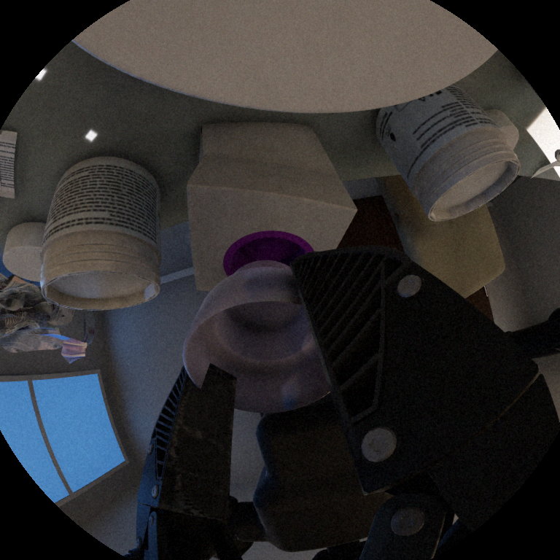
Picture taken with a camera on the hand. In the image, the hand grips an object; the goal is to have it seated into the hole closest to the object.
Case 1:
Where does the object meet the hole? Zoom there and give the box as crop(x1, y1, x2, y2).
crop(140, 160, 380, 400)
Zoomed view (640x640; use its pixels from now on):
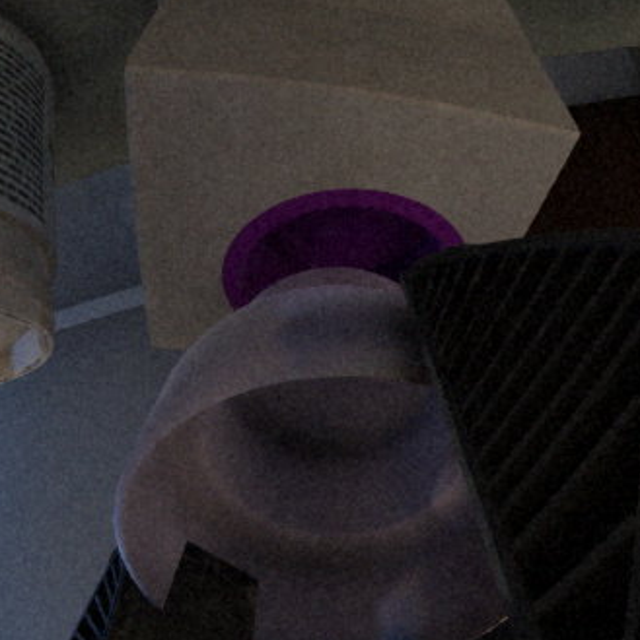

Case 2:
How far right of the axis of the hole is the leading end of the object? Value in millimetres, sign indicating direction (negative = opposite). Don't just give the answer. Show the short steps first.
Leading end at [335, 364], hole at [346, 283]
Gap along the axis ≈ 18.8 mm
Pushed straight in, it lands at [332, 296]
Its miss has a component of 14.3 px left
Scale that way ≈ 4.33 px/mm
Offset = 14.3 / 4.33 = 3.3 mm
Answer: -3.3

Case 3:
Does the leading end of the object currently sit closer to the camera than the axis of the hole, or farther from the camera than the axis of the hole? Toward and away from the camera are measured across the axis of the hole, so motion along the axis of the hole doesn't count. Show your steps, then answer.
Leading end at [335, 364], hole at [346, 283]
Gap along the axis ≈ 18.8 mm
Pushed straight in, it lands at [332, 296]
Its miss has a component of 11.9 px farther from the camera
Scale that way ≈ 2.75 px/mm
Offset = 11.9 / 2.75 = 4.3 mm
Answer: Farther

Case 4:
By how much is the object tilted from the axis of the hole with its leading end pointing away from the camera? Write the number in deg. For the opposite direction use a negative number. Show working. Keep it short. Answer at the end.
If it were straight, the object would be seen about 58° from end-on
It's seen about 30° from end-on
Its rear end leans 58 - 30 = 28° closer to the camera, so its leading end points farther from the camera
Answer: 28

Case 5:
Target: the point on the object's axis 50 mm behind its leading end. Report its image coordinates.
[341, 534]

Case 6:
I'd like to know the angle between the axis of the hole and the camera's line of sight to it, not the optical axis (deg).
50 degrees

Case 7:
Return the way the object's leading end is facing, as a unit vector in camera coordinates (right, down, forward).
[-0.07, -0.43, 0.90]
